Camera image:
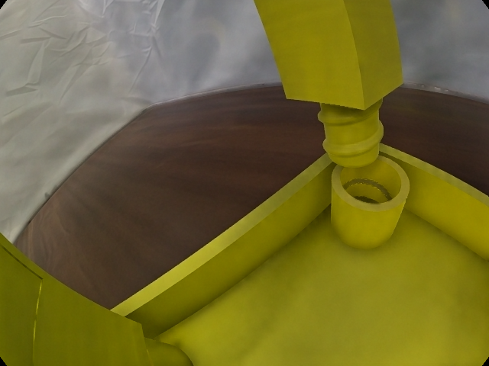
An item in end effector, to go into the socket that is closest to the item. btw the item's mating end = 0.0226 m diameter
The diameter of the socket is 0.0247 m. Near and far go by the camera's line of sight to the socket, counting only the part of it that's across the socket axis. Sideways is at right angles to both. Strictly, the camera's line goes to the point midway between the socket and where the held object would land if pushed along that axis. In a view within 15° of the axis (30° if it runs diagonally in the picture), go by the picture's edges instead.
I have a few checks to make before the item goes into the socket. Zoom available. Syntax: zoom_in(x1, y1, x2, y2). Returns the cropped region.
zoom_in(209, 0, 489, 280)
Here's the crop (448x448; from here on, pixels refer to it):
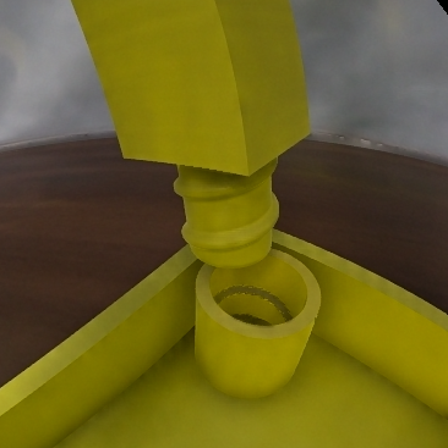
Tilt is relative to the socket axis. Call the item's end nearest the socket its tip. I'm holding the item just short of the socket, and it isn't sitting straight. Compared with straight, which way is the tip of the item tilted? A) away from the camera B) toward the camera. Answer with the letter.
B
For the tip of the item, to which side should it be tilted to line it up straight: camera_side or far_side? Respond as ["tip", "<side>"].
["tip", "far_side"]
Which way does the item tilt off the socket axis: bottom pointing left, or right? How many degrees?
right, 4 deg
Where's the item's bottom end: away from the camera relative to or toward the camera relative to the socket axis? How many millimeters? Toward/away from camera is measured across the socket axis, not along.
away, 6 mm
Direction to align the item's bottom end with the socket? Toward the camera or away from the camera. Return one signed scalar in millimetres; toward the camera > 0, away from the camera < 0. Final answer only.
6
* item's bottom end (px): (230, 244)
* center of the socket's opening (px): (259, 285)
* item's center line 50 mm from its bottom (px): (194, 24)
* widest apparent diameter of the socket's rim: 99 px
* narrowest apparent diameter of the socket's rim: 69 px
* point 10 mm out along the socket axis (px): (263, 252)
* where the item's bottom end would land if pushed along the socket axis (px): (229, 266)
